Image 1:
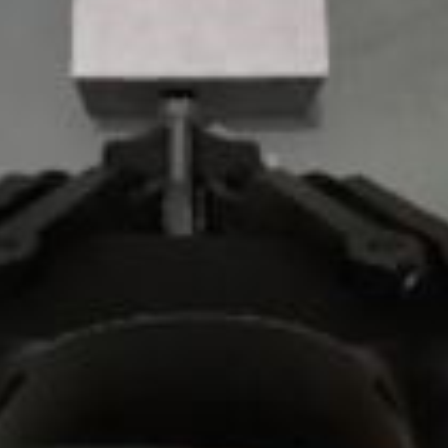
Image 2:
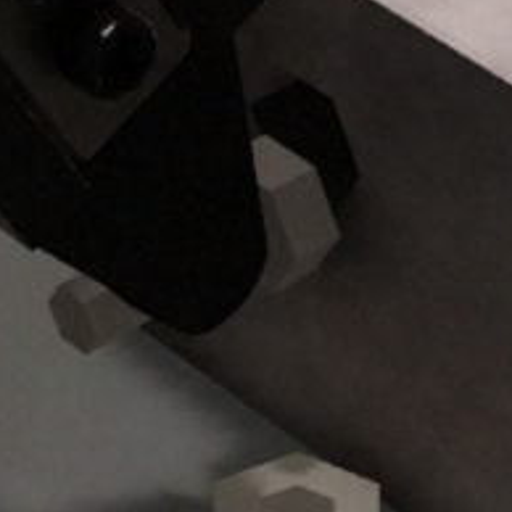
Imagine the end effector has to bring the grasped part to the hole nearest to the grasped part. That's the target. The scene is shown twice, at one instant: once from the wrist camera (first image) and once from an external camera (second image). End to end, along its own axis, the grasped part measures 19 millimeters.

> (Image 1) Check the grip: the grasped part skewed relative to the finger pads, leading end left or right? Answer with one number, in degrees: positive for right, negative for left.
0
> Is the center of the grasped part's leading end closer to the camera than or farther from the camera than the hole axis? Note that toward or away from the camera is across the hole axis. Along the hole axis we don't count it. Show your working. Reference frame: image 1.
Image 1: leading end at (178, 103), hole at (179, 94)
Image 2: leading end at (290, 202), hole at (304, 140)
Let g be the gap along the axis, d the offset away from image 1's camera, and s the offset to the right in image 1
s ≈ -0.1 mm
In image 1 it looks 2.3 mm out along the axis: 0.97 g + 0.24 d = 2.3
In image 2 it looks 3.2 mm across the axis (down is positive): 0.71 d + 0.71 s = 3.2
Solving: g = 1.2 mm, d = 4.6 mm
Answer: farther
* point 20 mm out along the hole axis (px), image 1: (178, 176)
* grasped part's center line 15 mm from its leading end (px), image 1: (178, 163)
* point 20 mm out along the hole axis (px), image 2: (73, 264)
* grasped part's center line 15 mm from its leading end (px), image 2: (119, 294)
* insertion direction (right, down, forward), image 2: [0.71, -0.43, 0.55]
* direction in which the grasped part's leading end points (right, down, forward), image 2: [0.72, -0.43, 0.55]
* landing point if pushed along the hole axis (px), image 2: (304, 195)
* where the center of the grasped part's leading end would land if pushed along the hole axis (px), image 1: (178, 98)
